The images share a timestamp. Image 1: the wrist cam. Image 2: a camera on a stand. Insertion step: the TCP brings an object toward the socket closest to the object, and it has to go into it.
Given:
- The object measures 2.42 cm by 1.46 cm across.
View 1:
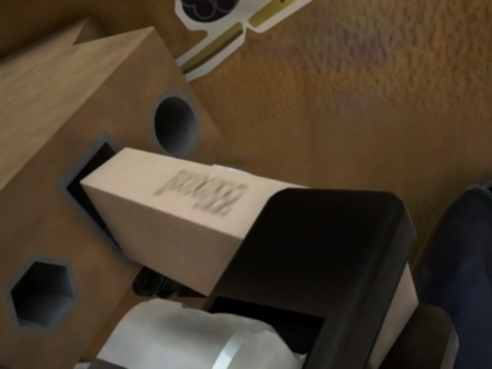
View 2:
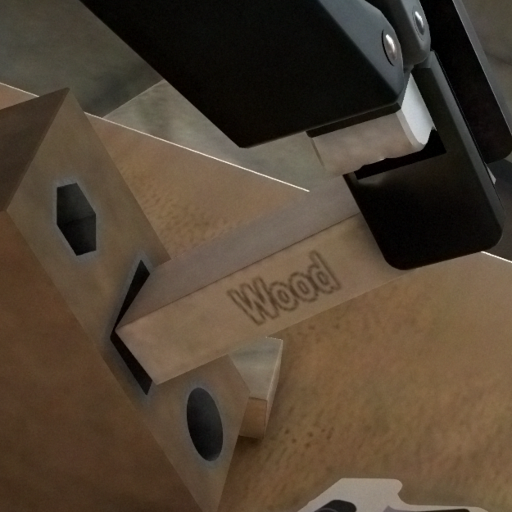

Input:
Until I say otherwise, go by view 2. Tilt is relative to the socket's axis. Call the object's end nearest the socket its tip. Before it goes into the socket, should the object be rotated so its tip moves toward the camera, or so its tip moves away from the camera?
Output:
It should be rotated so its tip moves toward the camera.
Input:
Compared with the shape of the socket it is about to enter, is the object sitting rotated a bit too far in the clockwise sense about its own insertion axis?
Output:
Yes
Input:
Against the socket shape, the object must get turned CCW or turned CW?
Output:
CCW
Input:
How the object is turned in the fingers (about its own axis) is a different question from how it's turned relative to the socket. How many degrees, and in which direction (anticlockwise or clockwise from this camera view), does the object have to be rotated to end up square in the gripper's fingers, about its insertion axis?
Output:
7°, anticlockwise
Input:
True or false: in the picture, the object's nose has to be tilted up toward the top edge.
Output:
True
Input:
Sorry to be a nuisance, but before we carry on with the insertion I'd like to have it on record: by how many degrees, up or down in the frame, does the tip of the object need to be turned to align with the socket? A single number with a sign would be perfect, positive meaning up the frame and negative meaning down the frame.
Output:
+9°
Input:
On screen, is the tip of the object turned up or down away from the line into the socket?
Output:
down
